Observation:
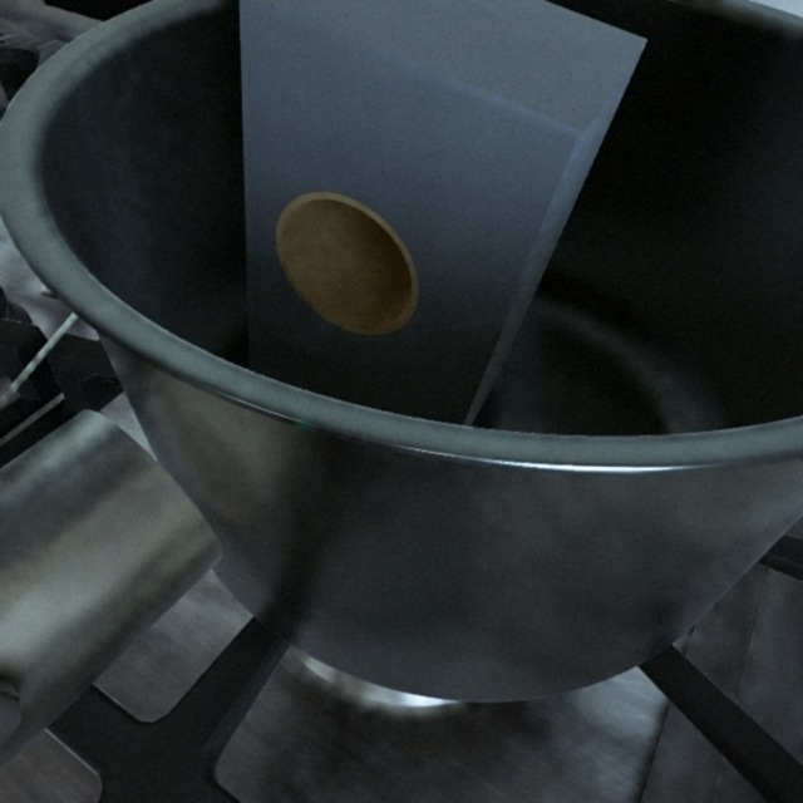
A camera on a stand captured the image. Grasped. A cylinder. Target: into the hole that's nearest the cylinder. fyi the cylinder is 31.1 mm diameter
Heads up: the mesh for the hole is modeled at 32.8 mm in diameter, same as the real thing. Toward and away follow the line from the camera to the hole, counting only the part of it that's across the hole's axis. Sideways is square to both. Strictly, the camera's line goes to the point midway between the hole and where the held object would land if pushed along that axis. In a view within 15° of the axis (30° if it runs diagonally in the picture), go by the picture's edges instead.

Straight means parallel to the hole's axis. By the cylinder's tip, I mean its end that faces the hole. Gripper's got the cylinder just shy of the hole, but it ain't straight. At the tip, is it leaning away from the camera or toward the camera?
Toward
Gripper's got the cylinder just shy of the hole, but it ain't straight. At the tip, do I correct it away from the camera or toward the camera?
Away
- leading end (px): (152, 487)
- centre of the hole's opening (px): (345, 269)
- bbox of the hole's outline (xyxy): [281, 199, 411, 329]
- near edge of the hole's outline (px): (383, 227)
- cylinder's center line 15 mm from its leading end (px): (68, 556)
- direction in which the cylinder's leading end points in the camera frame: [0.61, -0.60, 0.51]
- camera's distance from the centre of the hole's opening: 14.4 cm
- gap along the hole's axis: 6.45 cm
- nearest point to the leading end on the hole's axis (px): (142, 484)
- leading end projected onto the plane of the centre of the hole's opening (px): (354, 268)
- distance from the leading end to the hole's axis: 0.26 cm
